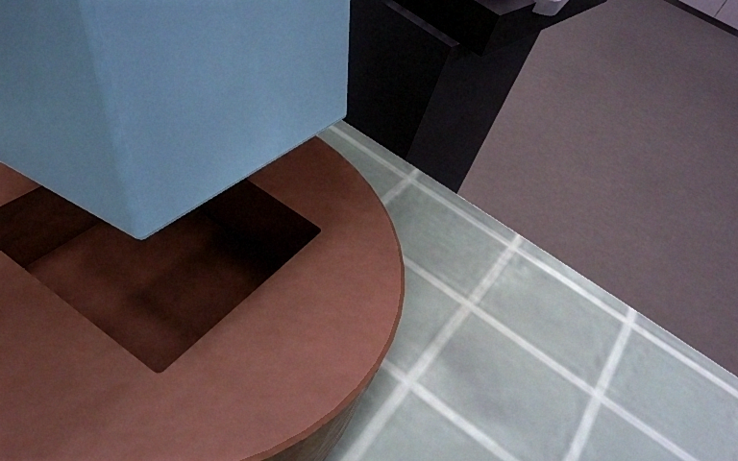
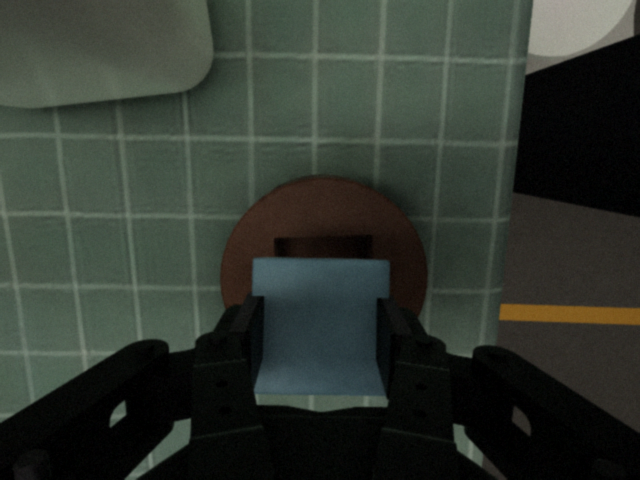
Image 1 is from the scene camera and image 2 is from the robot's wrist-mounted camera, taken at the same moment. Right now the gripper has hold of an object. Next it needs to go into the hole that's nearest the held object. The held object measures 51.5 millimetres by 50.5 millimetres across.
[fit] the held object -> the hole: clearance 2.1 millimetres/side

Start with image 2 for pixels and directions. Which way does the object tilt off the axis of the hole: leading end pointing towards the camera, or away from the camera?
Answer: Away
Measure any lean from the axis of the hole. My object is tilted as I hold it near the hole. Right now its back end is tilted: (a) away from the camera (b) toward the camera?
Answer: b
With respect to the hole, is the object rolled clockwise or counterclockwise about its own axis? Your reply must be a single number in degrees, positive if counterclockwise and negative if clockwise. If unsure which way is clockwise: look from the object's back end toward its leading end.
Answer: -3.0
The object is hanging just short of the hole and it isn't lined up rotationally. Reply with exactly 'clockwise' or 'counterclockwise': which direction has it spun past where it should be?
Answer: clockwise
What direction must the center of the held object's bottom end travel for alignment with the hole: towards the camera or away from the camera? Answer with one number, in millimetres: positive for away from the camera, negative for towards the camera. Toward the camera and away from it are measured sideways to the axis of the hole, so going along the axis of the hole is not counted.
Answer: -2
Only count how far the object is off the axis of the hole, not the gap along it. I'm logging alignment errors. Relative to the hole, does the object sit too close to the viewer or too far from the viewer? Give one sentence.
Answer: It sits too far from the viewer.
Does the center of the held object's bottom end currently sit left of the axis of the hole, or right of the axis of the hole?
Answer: Left
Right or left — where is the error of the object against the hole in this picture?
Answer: Left
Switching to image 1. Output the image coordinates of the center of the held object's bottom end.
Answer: (162, 126)
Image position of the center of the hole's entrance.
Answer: (162, 226)
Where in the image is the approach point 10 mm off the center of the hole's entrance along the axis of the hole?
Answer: (163, 196)
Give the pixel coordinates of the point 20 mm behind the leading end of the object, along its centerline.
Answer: (143, 21)
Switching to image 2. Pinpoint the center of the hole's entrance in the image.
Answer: (324, 282)
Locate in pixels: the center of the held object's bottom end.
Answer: (319, 308)
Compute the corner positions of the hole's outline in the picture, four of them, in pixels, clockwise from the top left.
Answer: (273, 238), (372, 234), (372, 325), (278, 328)
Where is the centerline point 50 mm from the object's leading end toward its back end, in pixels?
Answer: (320, 326)
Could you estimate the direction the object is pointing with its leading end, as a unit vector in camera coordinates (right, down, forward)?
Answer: [-0.01, 0.04, 1.00]
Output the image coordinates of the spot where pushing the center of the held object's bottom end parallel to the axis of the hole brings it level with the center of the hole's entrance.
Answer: (318, 287)
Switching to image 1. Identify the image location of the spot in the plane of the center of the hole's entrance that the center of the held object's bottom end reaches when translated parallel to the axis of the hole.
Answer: (158, 241)
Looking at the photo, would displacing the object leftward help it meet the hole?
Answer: No
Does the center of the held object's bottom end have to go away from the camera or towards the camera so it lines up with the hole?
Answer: Away
